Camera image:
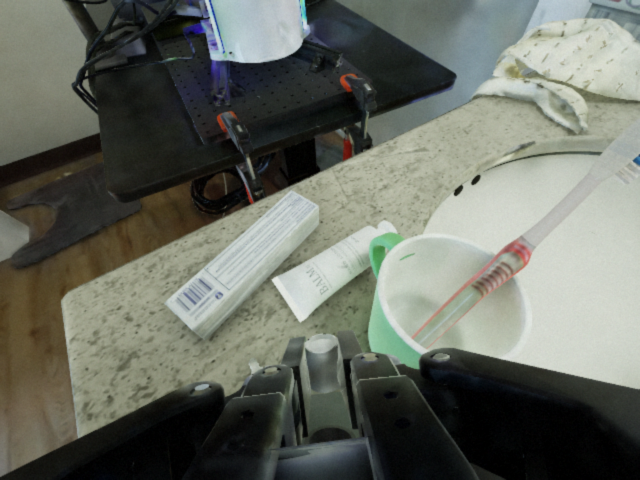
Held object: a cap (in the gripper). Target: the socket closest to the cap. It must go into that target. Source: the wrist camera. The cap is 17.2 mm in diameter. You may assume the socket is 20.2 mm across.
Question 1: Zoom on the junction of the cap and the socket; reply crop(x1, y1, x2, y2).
crop(230, 260, 450, 480)
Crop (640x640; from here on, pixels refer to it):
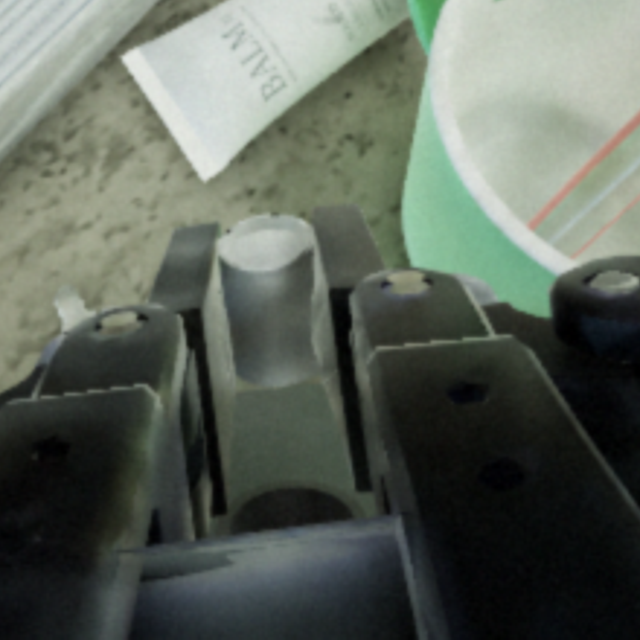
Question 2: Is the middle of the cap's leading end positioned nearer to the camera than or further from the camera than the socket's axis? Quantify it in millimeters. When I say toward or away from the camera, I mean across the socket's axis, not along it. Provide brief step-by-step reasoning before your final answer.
Leading end at (282, 347), socket at (292, 524)
Gap along the axis ≈ 33.2 mm
Pushed straight in, it lands at (298, 581)
Its miss has a component of 56.6 px nearer to the camera
Scale that way ≈ 4.4 px/mm
Offset = 56.6 / 4.4 = 12.9 mm
Answer: nearer, 12.9 mm
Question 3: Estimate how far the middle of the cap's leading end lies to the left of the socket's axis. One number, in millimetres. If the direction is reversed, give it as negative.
-0.4
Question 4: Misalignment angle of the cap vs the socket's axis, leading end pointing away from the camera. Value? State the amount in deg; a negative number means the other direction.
+15
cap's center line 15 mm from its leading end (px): (269, 256)
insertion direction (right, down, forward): [0.06, 1.00, -0.05]
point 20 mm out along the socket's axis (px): (283, 396)
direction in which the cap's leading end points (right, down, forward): [0.14, 0.97, 0.22]
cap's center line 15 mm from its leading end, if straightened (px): (276, 243)
